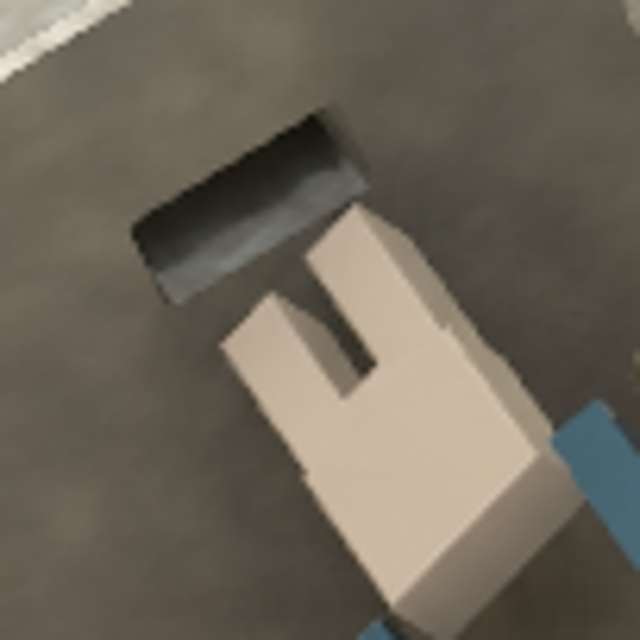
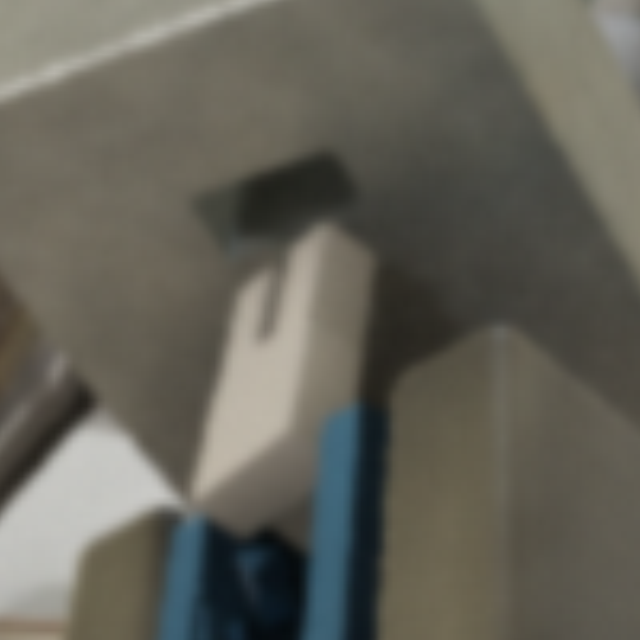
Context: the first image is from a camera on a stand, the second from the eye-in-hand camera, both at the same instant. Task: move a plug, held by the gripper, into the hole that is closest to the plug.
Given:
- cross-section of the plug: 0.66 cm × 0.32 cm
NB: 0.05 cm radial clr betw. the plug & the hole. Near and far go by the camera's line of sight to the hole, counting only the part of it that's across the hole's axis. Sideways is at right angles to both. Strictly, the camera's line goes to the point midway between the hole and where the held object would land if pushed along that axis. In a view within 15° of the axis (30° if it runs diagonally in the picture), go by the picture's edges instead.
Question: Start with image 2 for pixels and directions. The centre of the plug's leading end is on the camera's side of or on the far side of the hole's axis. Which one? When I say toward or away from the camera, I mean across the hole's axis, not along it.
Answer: Far side
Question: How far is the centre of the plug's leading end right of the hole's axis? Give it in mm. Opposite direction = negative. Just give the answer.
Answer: +1.7
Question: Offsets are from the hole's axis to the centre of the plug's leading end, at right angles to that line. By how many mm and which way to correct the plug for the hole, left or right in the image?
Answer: 1.7 mm left
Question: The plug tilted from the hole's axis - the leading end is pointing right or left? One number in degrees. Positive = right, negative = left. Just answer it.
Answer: +1
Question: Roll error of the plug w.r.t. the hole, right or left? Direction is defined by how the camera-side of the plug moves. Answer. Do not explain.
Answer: Left
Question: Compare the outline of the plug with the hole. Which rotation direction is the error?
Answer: Counterclockwise
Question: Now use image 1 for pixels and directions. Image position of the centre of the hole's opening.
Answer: x=252, y=204
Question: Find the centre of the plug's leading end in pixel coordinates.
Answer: x=314, y=292
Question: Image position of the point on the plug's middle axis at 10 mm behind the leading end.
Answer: x=451, y=488
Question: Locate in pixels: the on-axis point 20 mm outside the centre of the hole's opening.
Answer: x=537, y=605
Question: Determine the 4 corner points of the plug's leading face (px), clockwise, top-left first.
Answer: x=351, y=199, x=413, y=240, x=277, y=384, x=214, y=344
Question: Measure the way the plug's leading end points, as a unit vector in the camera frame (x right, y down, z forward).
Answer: [-0.38, -0.64, 0.67]
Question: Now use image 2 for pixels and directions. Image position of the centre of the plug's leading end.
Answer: x=307, y=274
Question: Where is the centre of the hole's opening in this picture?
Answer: x=279, y=206
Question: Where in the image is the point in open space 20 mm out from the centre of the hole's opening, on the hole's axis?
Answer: x=217, y=542
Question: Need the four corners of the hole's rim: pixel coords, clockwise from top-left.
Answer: x=185, y=199, x=331, y=148, x=375, y=214, x=230, y=262
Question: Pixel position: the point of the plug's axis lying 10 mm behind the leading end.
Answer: x=277, y=433
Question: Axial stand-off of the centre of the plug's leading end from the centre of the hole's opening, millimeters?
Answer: 2.1 mm
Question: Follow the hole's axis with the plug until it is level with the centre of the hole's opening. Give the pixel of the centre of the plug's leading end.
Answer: x=312, y=243
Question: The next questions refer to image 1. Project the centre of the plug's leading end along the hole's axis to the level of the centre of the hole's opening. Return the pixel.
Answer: x=285, y=251
